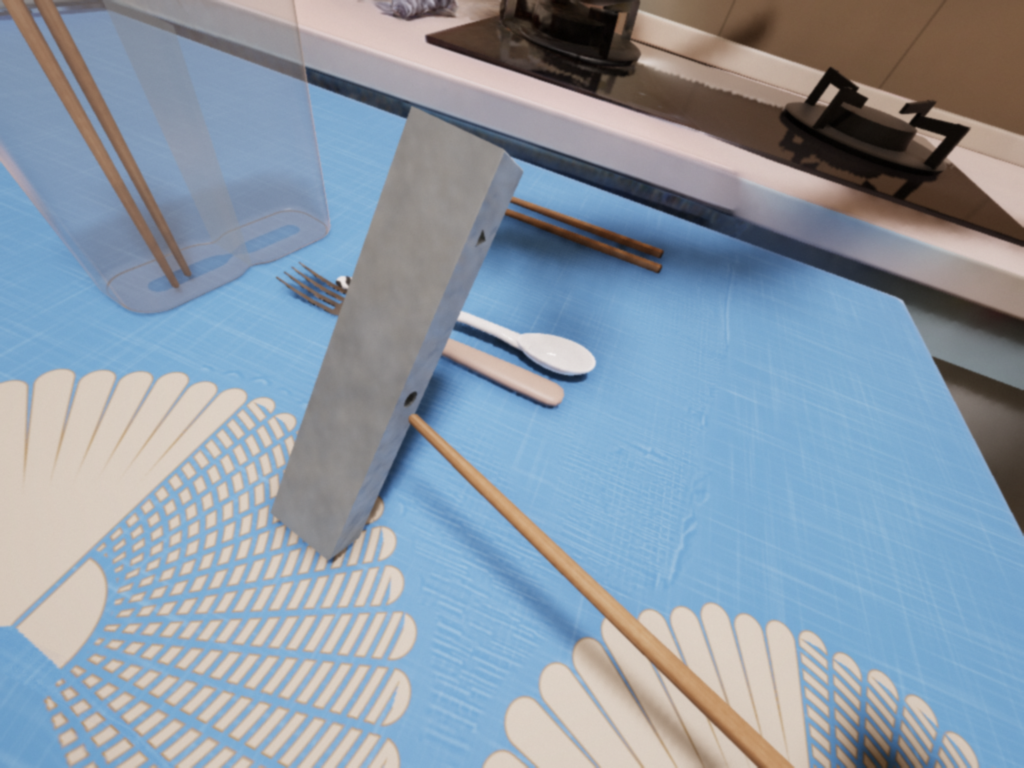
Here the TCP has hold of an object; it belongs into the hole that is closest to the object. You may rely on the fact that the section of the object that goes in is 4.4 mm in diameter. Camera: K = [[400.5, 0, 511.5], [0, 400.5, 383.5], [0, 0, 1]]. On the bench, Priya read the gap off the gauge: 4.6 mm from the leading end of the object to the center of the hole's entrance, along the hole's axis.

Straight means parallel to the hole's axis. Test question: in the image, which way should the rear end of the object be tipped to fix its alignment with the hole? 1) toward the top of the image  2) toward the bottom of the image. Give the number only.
1
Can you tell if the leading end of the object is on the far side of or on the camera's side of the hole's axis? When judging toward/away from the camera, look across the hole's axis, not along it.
Camera's side
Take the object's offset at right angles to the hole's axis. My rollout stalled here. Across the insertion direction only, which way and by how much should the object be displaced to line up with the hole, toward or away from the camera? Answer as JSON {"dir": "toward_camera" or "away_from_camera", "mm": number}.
{"dir": "away_from_camera", "mm": 2.2}
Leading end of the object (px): [410, 416]
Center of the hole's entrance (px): [410, 399]
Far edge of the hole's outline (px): [413, 401]
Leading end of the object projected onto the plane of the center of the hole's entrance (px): [400, 409]
